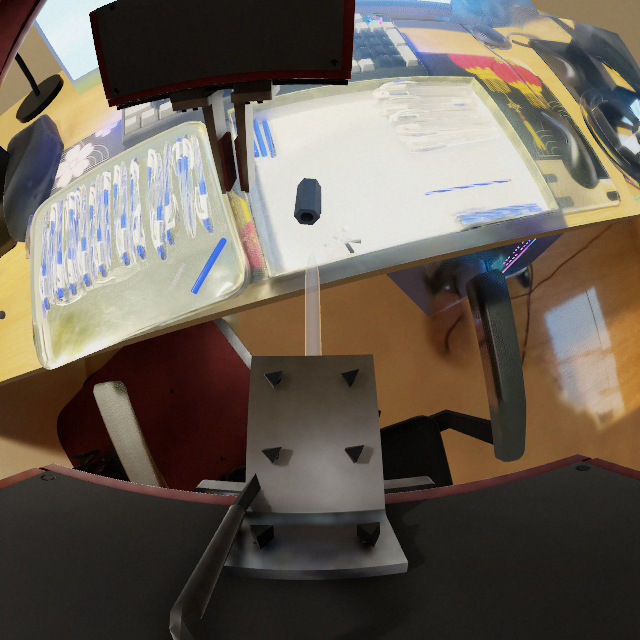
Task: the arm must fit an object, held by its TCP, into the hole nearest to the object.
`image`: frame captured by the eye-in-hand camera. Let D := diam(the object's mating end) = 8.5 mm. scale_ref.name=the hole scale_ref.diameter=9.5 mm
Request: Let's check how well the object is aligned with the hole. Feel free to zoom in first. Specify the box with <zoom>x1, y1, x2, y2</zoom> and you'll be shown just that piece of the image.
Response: <zoom>260, 190, 380, 310</zoom>
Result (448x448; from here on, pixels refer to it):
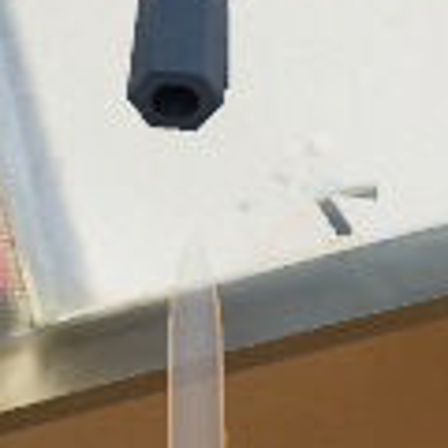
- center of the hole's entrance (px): (174, 101)
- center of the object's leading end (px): (193, 244)
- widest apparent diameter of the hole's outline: 49 px
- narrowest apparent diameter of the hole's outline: 33 px
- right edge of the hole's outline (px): (199, 103)
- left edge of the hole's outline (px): (150, 99)
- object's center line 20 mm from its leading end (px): (194, 340)
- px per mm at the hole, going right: 5.2
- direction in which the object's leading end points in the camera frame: [-0.02, -0.89, 0.45]
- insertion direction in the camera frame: [0.03, -0.90, 0.44]
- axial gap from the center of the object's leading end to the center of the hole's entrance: 0.0365 m
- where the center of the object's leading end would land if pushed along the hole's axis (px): (202, 94)
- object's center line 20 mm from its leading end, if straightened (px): (188, 341)

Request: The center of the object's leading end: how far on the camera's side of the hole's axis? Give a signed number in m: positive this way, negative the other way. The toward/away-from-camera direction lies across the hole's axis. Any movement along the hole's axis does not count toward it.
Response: 0.0023

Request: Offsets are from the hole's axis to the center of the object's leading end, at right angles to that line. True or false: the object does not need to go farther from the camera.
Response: False

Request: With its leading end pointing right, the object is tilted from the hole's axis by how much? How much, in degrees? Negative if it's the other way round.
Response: -3
